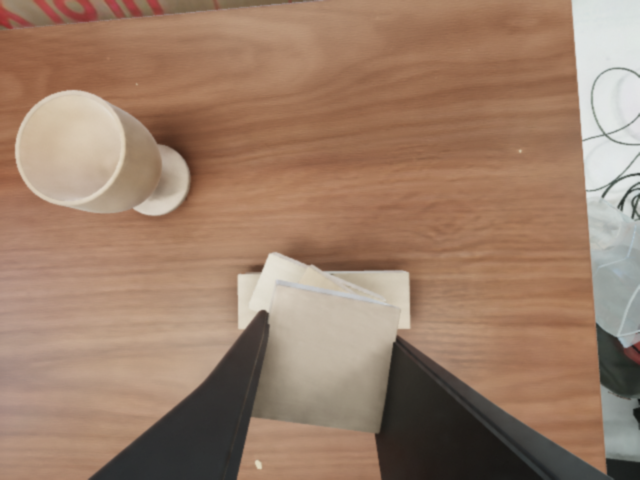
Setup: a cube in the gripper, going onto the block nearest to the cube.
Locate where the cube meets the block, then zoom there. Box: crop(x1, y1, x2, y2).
crop(210, 220, 440, 450)
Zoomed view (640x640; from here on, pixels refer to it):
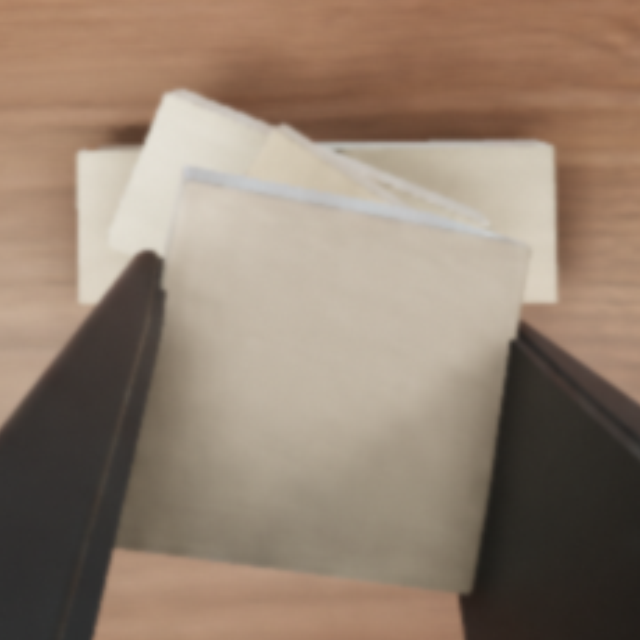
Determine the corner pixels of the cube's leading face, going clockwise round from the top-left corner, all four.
(181, 163), (432, 212), (386, 460), (125, 420)
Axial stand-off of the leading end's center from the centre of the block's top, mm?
Unclear when looking along the axis: probably 24 to 38 mm. A side view would settle it.
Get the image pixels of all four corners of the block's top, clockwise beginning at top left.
(273, 126), (435, 232), (328, 398), (168, 289)
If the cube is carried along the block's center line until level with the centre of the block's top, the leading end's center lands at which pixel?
(300, 257)
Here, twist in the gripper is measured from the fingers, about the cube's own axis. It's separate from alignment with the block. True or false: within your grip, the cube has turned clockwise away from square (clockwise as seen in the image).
True
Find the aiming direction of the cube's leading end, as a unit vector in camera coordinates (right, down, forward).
[-0.16, 0.08, 0.98]
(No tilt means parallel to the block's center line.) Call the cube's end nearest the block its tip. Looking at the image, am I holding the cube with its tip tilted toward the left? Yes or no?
Yes
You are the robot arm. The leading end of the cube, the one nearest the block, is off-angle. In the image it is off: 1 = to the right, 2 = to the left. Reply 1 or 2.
2
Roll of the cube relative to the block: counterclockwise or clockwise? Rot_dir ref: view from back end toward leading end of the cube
Counterclockwise
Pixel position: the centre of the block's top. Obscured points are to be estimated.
(300, 261)
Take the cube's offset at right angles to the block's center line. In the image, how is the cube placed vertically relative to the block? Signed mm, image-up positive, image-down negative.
+0.6 mm
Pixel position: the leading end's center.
(284, 312)
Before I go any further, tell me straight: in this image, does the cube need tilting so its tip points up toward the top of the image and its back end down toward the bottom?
Yes
